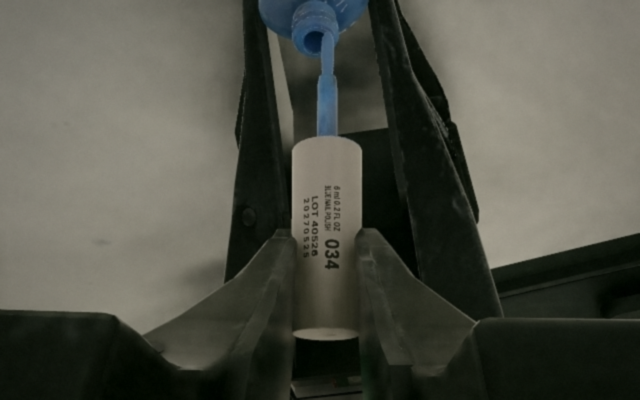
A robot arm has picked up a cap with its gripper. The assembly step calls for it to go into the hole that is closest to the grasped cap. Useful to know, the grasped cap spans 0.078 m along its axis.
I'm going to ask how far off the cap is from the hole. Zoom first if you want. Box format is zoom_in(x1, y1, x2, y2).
zoom_in(220, 0, 400, 180)
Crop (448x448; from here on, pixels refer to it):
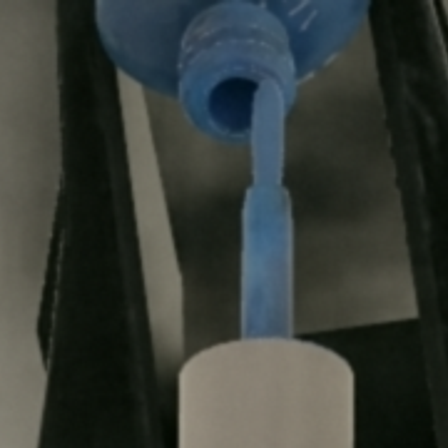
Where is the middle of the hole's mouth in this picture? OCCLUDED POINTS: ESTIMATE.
[238, 104]
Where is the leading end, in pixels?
[268, 83]
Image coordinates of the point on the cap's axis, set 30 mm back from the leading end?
[266, 338]
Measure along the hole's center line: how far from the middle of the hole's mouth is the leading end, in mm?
2.1 mm
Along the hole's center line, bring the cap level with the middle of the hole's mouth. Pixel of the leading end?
[267, 71]
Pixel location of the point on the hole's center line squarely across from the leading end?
[238, 115]
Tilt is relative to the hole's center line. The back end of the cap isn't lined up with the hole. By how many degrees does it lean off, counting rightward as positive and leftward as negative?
-4°
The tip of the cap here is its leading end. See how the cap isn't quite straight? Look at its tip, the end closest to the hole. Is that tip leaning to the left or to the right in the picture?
Right
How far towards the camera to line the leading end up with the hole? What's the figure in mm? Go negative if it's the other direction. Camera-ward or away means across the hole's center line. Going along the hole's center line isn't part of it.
-3.7
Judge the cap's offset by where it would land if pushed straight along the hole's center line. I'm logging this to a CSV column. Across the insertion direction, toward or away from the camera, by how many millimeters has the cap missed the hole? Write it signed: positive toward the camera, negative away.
3.7
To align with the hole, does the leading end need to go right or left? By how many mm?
Left, 3.3 mm
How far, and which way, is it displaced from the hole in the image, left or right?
3.3 mm right
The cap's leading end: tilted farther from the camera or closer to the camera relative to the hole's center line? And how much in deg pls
Closer, 19 degrees
